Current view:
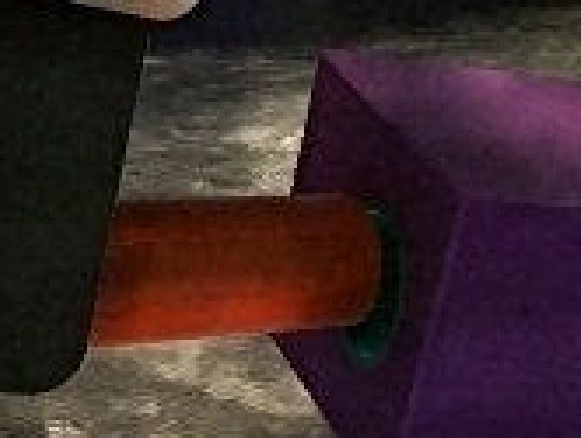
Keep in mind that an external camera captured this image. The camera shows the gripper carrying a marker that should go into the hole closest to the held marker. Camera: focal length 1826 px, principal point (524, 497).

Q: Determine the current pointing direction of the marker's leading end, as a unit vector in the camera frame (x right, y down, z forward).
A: [0.80, -0.13, 0.59]
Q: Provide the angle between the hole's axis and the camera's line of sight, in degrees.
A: 66 degrees
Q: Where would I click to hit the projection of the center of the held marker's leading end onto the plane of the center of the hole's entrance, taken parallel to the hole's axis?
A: (371, 261)
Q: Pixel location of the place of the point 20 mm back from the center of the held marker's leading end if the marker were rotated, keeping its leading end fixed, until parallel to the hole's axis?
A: (95, 241)
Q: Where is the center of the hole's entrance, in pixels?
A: (369, 283)
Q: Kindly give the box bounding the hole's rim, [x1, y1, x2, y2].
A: [340, 210, 400, 356]
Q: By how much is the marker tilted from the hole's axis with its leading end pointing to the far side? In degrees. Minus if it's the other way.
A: 9
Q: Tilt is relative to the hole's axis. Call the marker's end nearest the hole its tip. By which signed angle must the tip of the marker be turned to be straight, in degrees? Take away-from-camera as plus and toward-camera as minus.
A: -9°
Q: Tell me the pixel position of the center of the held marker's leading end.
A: (348, 259)
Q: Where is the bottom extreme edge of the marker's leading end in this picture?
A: (351, 324)
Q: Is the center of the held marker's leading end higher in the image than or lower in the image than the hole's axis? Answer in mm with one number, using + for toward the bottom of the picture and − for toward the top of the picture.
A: -1.8
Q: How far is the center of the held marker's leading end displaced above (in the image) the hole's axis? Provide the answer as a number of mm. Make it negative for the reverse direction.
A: 1.8
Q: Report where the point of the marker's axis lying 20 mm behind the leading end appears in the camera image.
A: (111, 273)
